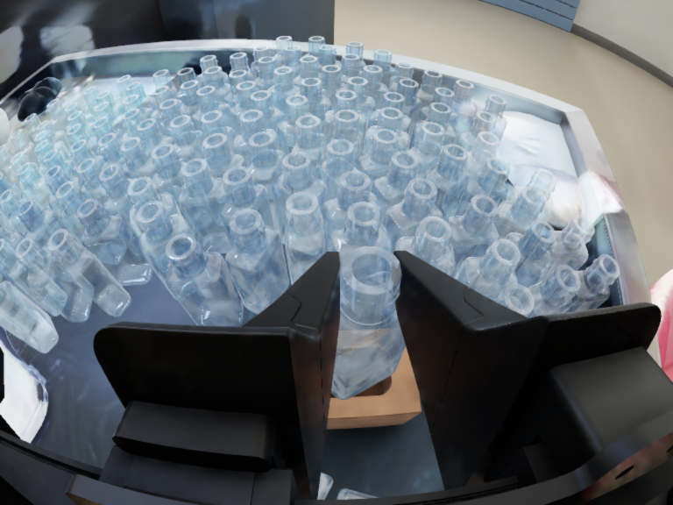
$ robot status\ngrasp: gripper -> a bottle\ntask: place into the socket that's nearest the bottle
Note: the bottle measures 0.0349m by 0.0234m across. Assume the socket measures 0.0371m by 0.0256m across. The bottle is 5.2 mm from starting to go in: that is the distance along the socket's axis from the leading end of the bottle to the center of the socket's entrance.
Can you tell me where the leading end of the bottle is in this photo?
(357, 369)

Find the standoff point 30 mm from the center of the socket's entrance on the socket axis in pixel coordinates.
(358, 353)

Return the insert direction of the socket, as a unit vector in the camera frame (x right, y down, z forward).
[-0.02, 0.58, 0.82]

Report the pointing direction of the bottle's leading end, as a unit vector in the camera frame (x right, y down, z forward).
[0.00, 0.64, 0.77]

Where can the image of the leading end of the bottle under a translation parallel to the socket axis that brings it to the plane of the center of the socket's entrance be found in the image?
(357, 372)

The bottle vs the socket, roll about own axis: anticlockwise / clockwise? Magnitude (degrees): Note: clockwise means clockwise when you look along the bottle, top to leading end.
26° anticlockwise

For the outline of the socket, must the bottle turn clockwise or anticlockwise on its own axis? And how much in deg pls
26° clockwise

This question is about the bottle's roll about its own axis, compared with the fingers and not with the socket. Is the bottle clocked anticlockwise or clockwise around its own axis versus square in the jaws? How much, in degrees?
28° anticlockwise

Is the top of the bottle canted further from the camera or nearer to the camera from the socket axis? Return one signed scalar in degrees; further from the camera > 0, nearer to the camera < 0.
4

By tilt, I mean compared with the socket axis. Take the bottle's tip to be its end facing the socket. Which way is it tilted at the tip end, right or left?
right

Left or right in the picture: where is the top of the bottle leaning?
Left
